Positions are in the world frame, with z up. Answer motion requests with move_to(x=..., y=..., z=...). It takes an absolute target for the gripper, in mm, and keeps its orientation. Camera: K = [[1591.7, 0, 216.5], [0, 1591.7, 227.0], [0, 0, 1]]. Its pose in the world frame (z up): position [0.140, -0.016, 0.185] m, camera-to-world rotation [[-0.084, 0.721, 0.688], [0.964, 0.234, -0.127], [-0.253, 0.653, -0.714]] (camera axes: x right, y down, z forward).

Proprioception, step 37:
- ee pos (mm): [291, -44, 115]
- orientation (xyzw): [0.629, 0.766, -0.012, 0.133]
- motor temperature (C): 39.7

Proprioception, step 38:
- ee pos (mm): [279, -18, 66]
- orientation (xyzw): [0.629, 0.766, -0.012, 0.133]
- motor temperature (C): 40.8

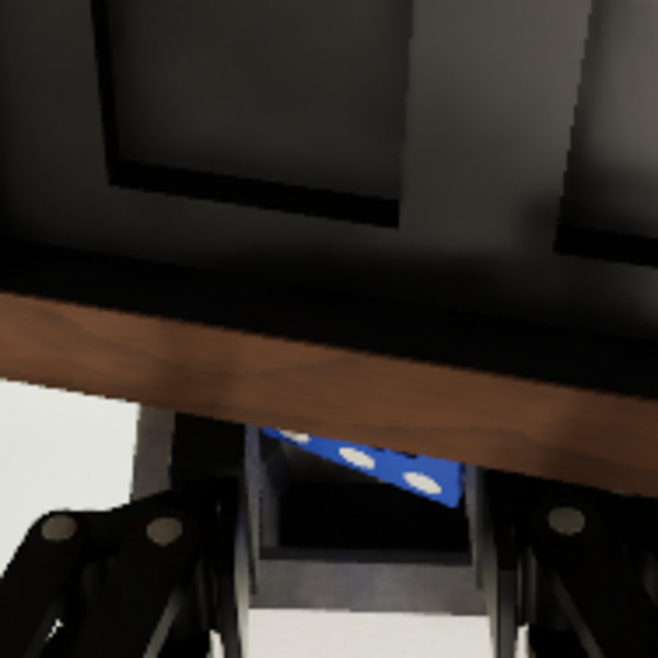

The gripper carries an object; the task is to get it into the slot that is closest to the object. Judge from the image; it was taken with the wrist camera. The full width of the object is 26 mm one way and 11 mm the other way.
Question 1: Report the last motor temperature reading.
40.8 C
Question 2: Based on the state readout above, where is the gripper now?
[279, -18, 66]
